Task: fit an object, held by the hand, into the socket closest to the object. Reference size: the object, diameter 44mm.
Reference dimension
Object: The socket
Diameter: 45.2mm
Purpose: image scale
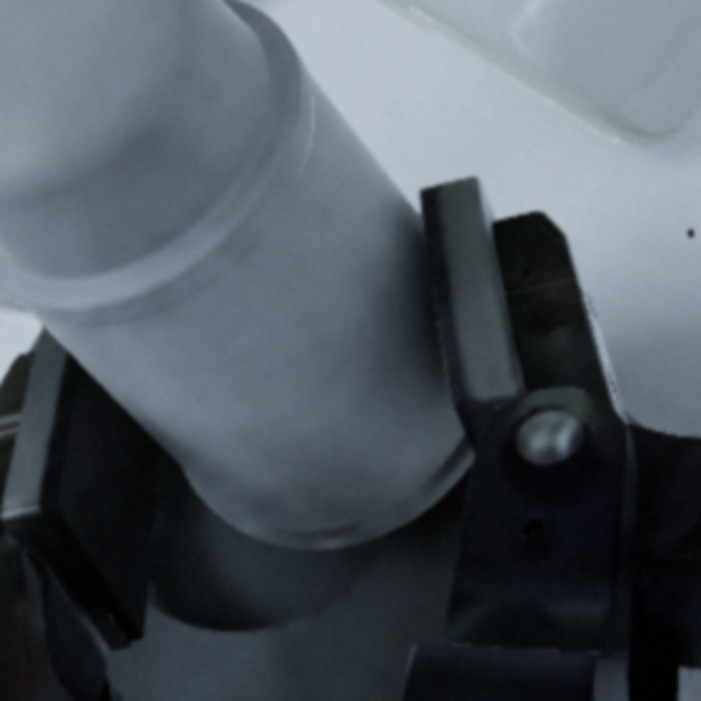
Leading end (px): (334, 381)
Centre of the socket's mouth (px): (242, 447)
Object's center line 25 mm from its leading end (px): (249, 283)
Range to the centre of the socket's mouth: 17.4 cm
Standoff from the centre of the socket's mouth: 2.3 mm
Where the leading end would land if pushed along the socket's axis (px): (340, 388)

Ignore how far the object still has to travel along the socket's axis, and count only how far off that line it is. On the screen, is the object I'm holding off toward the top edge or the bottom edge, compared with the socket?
top

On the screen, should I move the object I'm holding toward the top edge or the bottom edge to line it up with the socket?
bottom

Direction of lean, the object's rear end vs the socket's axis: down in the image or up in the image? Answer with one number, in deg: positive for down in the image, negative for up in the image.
-5

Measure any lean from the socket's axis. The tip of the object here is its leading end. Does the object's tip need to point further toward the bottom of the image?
No
